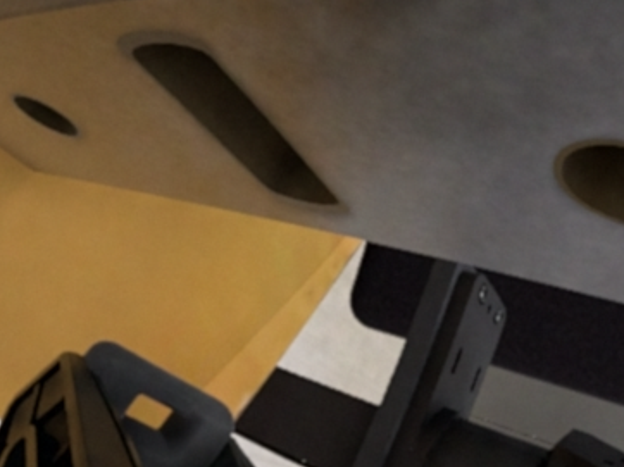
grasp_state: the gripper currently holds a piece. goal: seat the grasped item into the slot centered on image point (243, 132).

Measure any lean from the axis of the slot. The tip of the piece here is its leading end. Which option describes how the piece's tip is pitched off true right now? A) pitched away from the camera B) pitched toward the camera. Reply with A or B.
B
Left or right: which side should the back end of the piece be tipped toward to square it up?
Right
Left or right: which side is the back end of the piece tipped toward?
Left
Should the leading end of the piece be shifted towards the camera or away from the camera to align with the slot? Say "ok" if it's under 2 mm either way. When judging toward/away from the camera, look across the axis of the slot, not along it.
towards
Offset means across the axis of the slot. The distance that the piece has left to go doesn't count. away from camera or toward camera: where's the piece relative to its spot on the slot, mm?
away from camera, 17 mm
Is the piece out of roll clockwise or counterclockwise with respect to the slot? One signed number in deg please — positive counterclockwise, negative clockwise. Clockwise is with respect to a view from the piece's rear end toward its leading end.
14
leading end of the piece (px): [176, 377]
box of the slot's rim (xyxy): [118, 40, 346, 210]
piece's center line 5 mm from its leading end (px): [153, 406]
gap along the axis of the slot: 28 mm
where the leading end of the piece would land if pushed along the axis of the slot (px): [265, 195]
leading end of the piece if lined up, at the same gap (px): [132, 351]
